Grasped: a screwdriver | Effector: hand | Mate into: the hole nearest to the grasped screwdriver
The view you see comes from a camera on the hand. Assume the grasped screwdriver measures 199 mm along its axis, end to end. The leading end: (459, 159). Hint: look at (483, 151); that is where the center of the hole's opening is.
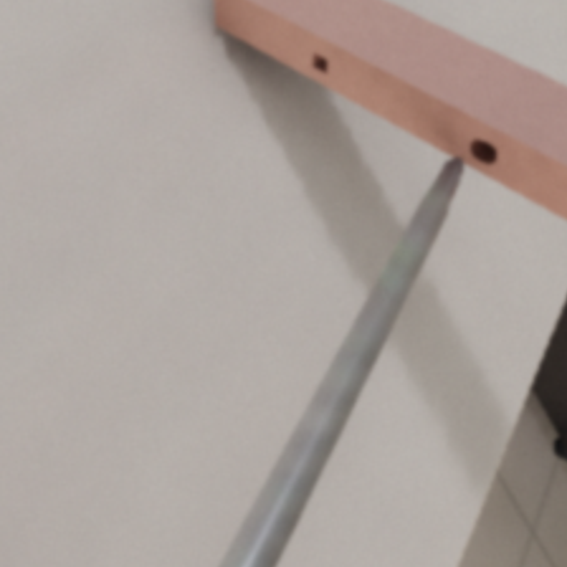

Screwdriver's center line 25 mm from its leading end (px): (418, 237)
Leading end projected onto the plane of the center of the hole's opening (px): (462, 155)
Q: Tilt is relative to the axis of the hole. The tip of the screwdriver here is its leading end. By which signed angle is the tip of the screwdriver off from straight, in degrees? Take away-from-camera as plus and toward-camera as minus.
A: +9°
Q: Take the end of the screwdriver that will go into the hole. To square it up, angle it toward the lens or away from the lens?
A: Toward the lens
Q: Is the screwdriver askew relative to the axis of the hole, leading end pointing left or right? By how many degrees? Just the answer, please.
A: 5° left
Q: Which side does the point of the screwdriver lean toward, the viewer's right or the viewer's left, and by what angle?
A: The viewer's left, 5°
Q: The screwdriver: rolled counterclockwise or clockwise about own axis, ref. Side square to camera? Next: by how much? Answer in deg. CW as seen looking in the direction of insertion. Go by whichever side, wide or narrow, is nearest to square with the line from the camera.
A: Unclear from this view: probably between 22° clockwise and 14° counterclockwise. I'd look again from closer, or from another side.
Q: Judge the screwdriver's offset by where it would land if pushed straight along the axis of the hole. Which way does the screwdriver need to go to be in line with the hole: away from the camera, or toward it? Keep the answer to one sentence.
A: It needs to go toward the camera.
